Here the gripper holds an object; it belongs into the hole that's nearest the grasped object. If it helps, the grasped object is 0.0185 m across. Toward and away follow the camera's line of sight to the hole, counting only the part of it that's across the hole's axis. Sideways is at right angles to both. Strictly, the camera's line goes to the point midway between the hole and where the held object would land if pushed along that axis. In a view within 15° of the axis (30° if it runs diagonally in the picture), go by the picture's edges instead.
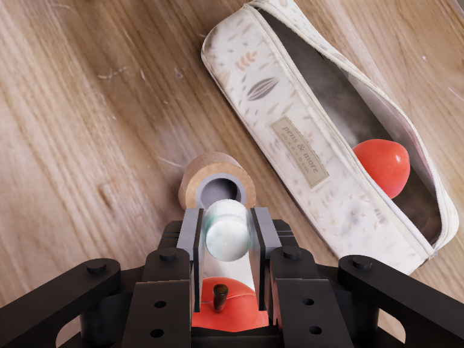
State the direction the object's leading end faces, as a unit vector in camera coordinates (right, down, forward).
[-0.03, -0.24, 0.97]

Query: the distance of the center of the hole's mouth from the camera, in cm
19.1 cm

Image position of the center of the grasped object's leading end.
(227, 221)

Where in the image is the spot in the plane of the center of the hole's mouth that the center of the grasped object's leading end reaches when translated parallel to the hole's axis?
(217, 198)

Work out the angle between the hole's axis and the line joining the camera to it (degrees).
17 degrees

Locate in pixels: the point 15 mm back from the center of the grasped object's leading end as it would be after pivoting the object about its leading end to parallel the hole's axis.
(232, 234)

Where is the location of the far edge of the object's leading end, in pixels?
(235, 241)

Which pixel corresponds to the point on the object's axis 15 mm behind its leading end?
(227, 236)

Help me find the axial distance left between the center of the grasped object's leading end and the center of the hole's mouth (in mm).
32.9 mm

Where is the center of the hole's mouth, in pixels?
(220, 198)

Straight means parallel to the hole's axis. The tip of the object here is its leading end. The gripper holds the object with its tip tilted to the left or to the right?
The tip is tilted to the right.
